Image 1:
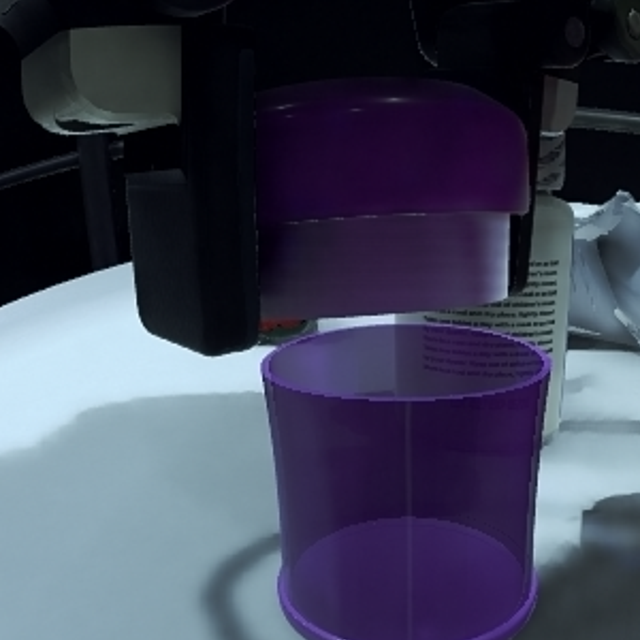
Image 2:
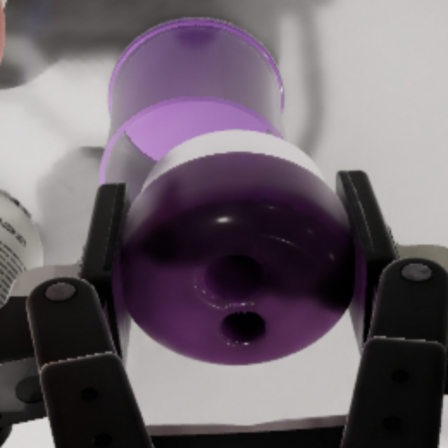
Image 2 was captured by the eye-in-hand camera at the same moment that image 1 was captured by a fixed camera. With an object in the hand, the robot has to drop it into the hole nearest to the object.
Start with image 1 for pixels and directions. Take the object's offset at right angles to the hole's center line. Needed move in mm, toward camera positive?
-4.8 mm
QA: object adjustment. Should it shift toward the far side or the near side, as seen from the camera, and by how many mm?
Far side, 4.8 mm
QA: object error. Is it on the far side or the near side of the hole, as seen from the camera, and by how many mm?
Near side, 4.8 mm
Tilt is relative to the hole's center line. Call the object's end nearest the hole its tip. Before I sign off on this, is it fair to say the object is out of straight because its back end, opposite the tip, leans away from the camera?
Yes
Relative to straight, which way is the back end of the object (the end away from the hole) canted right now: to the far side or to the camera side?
Far side
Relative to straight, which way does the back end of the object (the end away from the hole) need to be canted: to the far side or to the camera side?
Camera side
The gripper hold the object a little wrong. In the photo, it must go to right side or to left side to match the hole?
Right side
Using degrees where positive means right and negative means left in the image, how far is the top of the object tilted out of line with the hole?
-2°
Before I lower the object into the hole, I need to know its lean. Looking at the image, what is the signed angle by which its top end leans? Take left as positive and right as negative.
2°
